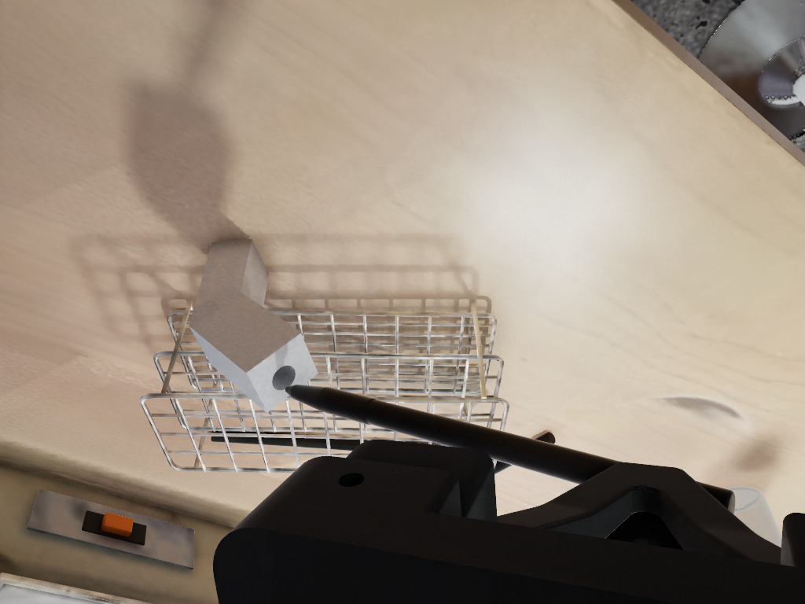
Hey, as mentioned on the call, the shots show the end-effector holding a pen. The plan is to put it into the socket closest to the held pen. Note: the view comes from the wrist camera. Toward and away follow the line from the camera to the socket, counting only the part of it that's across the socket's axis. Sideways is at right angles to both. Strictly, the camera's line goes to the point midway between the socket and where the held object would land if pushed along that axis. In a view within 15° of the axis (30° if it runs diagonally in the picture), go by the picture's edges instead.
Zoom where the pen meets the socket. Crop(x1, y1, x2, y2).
crop(250, 340, 350, 440)
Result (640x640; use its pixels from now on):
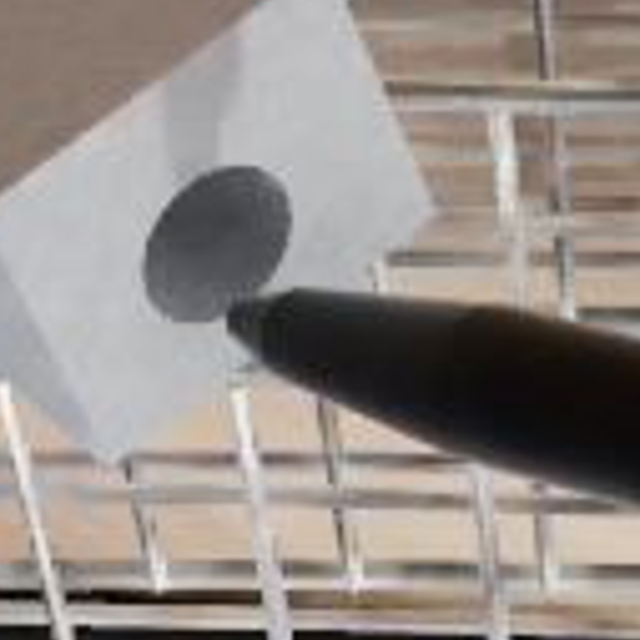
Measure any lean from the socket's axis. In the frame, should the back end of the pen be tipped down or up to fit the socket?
down
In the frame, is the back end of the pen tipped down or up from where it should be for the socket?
up
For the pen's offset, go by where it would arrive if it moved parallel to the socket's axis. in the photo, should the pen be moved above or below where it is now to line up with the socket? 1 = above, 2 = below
1
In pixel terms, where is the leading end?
(236, 317)
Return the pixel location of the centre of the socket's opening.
(217, 244)
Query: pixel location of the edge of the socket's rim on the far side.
(267, 284)
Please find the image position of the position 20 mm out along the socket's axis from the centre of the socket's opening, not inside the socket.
(424, 404)
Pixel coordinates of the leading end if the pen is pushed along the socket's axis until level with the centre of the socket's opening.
(196, 285)
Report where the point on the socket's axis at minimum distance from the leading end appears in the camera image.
(258, 276)
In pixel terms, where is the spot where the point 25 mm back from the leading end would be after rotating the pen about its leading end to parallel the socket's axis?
(503, 528)
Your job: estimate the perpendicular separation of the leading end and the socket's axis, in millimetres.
2.5 mm
